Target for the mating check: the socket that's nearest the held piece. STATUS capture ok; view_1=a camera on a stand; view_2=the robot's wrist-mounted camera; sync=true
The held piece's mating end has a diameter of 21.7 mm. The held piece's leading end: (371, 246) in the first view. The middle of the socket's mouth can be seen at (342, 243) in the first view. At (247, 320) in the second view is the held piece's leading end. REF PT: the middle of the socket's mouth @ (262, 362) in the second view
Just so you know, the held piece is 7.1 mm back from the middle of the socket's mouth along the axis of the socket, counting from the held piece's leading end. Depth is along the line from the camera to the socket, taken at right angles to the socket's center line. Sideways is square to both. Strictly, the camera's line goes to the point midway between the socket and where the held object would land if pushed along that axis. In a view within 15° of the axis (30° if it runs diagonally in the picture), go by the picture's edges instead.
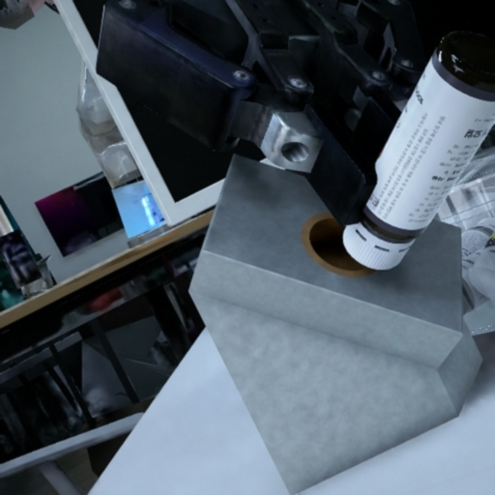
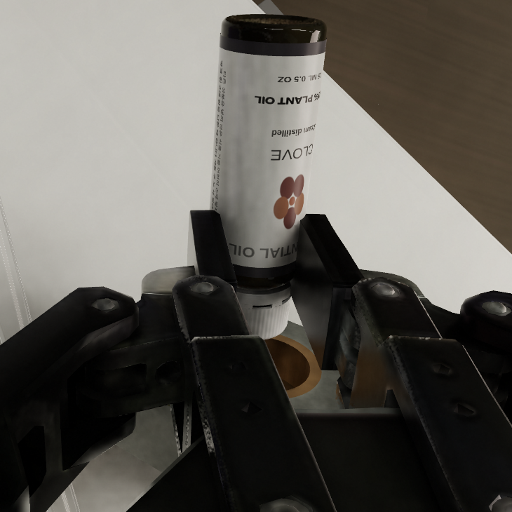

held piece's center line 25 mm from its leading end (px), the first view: (401, 194)
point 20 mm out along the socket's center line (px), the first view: (363, 203)
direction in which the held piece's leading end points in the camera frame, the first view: [-0.26, 0.66, 0.70]
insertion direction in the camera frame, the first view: [-0.24, 0.66, 0.71]
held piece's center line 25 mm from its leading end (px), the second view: (254, 235)
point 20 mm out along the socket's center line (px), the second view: (270, 295)
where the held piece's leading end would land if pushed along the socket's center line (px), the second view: (244, 342)
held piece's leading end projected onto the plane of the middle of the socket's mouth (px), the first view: (364, 260)
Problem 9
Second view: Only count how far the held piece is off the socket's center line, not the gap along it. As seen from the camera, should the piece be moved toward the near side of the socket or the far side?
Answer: near
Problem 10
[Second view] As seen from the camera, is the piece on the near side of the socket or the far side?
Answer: far
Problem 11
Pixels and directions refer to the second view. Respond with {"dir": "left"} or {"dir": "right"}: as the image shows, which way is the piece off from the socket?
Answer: {"dir": "left"}
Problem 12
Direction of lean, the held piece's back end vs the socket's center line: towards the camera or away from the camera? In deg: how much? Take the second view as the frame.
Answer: 0°
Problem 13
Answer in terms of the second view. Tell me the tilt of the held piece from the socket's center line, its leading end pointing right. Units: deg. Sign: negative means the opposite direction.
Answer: +1
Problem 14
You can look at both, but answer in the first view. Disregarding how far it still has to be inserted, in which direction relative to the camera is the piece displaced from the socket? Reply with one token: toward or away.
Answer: toward
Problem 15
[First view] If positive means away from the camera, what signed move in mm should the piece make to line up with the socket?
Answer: +3 mm
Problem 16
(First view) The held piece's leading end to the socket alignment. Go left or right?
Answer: left
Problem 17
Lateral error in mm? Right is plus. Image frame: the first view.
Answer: 9 mm
